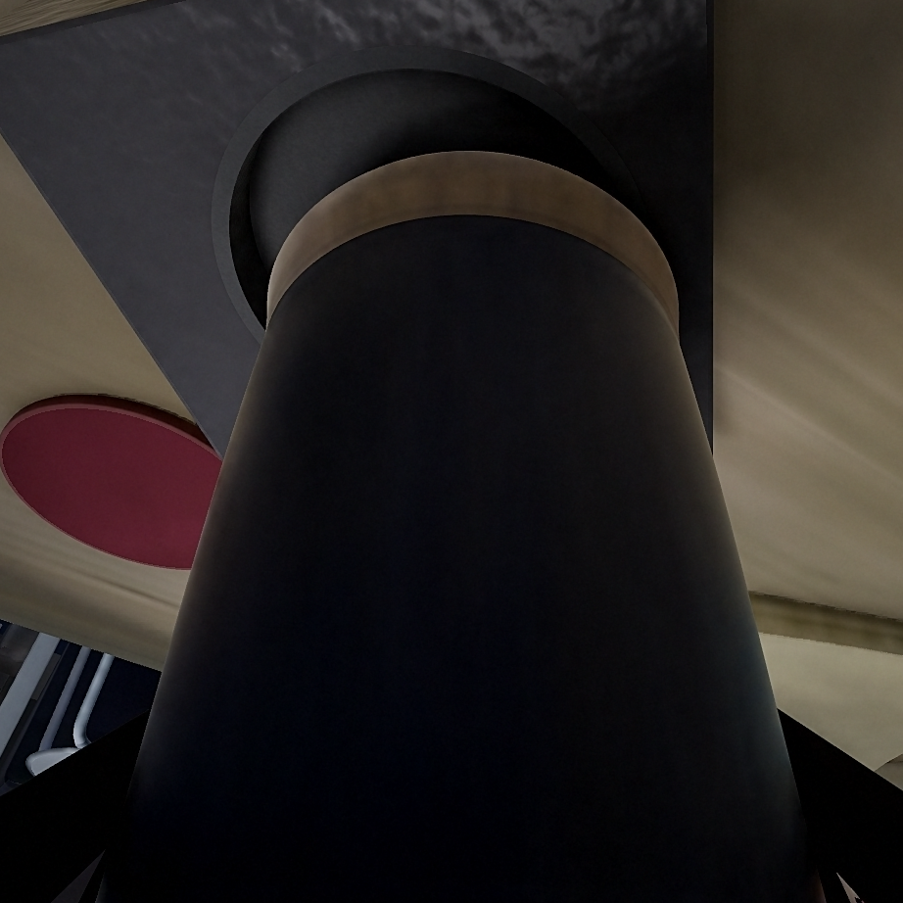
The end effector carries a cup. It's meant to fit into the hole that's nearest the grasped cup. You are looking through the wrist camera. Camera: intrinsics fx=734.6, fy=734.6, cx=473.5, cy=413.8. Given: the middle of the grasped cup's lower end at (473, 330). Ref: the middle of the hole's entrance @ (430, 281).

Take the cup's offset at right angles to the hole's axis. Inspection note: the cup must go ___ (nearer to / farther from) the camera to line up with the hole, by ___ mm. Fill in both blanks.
Nearer to, 4.9 mm
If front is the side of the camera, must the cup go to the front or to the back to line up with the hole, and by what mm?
To the front, 4.9 mm.
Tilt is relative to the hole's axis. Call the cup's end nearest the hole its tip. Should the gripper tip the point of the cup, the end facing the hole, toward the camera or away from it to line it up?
Away from it
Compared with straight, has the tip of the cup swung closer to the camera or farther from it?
closer
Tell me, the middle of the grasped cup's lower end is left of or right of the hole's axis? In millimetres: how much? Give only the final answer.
Right, 10.5 mm
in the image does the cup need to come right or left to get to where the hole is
left
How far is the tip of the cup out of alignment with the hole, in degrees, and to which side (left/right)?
5.4 degrees, left
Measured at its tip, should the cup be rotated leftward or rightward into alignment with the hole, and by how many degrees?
Rightward, 5.4°
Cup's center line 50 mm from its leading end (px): (468, 542)
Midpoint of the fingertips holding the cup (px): (468, 731)
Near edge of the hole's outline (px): (464, 74)
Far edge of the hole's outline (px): (407, 420)
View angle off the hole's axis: 35.8°
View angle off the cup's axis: 42.7°
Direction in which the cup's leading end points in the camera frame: [0.02, -0.76, 0.65]
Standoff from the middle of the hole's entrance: 6.6 mm
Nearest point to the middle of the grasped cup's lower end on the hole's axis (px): (425, 300)
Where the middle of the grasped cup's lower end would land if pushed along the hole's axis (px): (476, 310)
